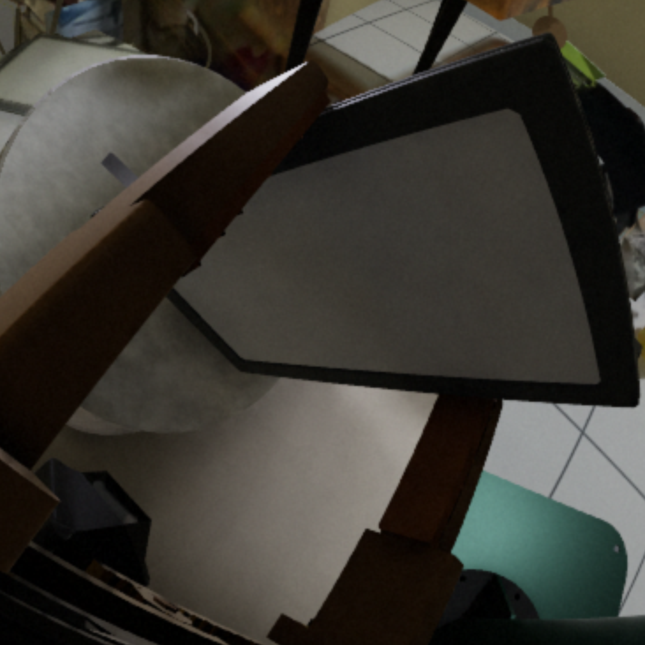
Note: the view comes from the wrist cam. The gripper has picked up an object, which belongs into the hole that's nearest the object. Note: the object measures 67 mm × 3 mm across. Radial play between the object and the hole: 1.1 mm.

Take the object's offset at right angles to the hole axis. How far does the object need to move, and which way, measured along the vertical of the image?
17.4 mm toward the top
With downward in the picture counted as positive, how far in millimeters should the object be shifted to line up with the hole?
-17.4 mm
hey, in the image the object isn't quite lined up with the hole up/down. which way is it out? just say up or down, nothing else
down
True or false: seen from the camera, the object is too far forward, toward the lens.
True
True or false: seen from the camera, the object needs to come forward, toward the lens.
False
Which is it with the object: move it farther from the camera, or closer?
Move it farther from the camera, 11.8 mm.
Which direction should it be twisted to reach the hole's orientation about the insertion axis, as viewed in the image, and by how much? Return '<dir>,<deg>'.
counterclockwise,4
